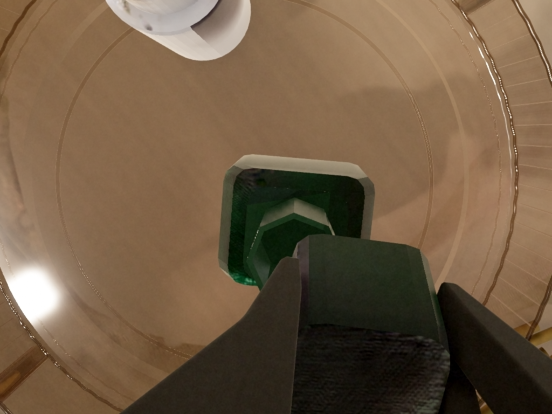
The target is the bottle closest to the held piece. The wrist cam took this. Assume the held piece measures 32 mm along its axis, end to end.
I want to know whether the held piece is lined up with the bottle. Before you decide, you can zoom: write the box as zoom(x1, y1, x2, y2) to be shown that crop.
zoom(250, 114, 550, 414)
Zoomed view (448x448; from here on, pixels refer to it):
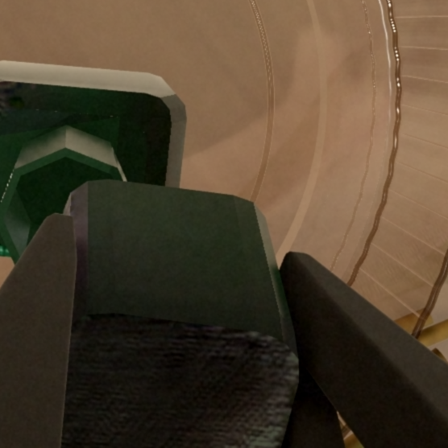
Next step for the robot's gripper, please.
Swing the held piece's rear end 3° right and 15° up in the image, pivoting on its leading end. Shift the held piece 13.6 mm left and 5.2 mm up in the image. Then guide it straight on.
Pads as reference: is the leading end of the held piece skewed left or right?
right
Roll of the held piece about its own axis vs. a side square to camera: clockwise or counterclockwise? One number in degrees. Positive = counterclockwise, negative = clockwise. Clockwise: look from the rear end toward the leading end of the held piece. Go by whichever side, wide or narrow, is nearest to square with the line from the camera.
-13
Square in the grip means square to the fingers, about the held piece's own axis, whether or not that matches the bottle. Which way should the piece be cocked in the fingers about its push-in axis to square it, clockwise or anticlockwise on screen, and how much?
clockwise, 3°
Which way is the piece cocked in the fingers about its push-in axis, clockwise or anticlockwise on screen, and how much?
anticlockwise, 3°
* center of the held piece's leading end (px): (155, 271)
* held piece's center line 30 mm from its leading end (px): (166, 401)
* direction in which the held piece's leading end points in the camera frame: [0.08, -0.39, 0.92]
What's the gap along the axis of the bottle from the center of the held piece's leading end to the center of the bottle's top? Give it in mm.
Unclear from nearly end-on: about 8 to 23 mm. A look from the side would help.
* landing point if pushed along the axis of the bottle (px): (148, 250)
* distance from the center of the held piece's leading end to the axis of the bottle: 14.6 mm
